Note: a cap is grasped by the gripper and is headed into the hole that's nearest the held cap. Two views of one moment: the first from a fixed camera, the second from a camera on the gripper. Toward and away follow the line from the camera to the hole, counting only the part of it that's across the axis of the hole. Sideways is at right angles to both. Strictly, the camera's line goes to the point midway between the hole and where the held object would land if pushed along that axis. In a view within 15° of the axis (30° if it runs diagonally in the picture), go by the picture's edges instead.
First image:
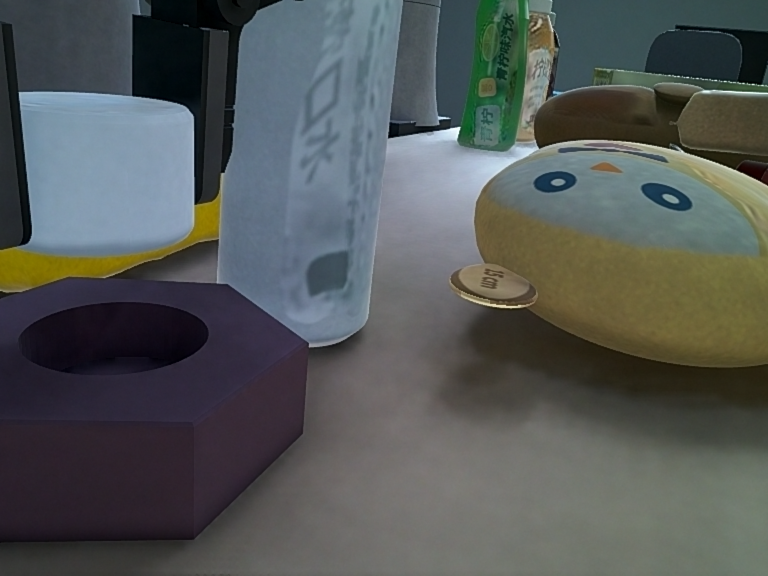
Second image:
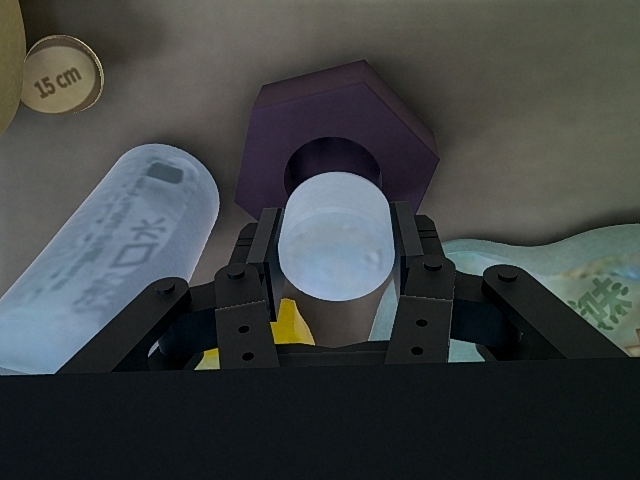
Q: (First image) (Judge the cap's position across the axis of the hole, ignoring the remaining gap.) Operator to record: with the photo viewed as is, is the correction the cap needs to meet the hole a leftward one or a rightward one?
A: Rightward

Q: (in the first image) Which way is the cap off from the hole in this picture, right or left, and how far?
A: Left, 2.9 mm

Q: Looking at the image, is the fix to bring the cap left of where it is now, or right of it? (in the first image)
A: The fix is to bring it right.

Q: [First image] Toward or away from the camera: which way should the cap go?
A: Away from the camera

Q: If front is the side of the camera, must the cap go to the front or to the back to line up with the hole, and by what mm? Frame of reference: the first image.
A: To the back, 1.4 mm.
